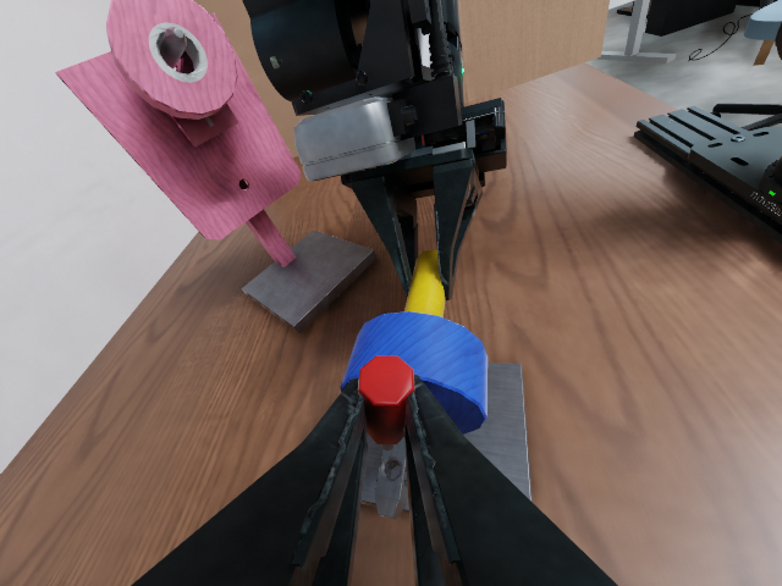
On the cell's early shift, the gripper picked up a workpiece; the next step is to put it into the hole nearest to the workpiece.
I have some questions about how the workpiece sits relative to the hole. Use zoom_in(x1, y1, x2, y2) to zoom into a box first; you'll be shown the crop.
zoom_in(310, 390, 440, 520)
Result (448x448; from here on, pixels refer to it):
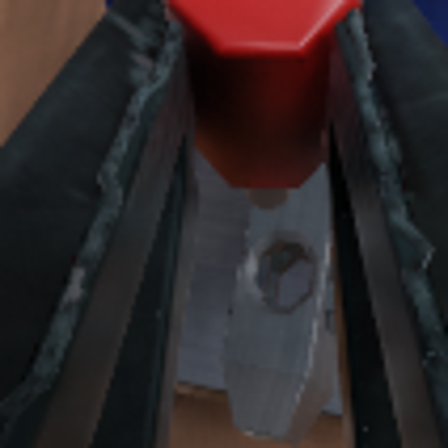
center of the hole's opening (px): (281, 270)
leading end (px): (268, 200)
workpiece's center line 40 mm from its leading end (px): (265, 54)
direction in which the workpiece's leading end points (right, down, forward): [0.00, 0.69, 0.72]
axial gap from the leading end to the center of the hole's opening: 1.05 cm
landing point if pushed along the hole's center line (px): (294, 227)

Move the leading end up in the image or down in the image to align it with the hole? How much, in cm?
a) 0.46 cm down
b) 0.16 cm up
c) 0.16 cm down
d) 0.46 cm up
a

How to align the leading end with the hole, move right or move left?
left
